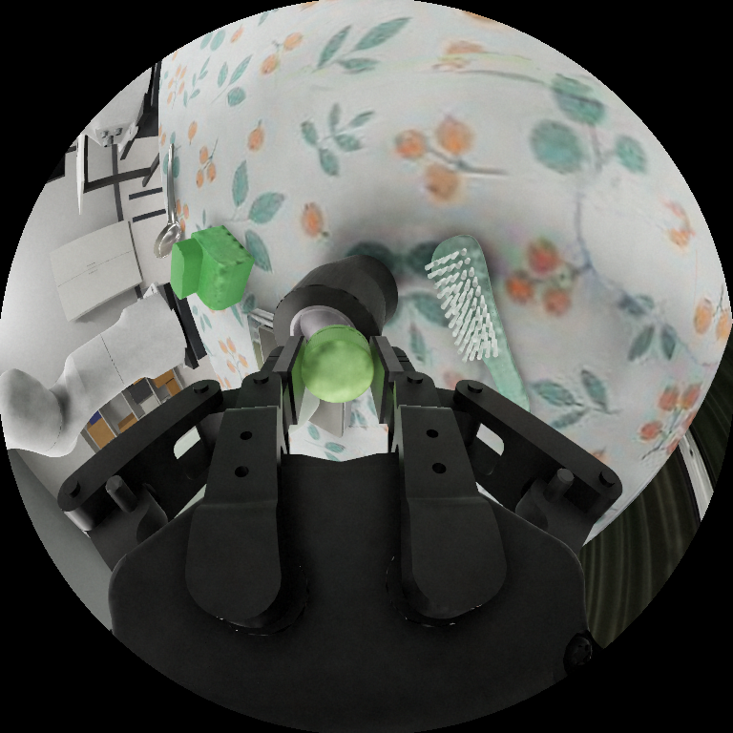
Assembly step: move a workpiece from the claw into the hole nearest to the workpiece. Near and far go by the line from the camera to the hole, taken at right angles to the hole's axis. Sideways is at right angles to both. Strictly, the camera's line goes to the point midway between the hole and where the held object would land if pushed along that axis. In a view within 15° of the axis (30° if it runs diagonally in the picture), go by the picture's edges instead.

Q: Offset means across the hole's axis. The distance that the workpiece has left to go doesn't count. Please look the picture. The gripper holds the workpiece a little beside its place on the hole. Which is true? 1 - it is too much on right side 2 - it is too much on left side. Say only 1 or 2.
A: 1

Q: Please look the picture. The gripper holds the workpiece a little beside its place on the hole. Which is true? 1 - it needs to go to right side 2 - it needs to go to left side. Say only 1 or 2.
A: 2

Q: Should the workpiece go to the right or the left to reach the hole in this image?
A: The left

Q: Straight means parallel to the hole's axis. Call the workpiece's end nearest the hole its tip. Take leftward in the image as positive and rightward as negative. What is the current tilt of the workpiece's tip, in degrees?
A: 8.7°

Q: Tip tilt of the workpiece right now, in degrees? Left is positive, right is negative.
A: +8.7°

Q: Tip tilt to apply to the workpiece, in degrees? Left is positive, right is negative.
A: -8.7°

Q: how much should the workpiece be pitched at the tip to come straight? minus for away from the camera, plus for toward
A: +15.9°

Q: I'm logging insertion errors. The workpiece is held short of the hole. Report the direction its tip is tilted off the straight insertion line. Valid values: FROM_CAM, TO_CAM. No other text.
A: FROM_CAM
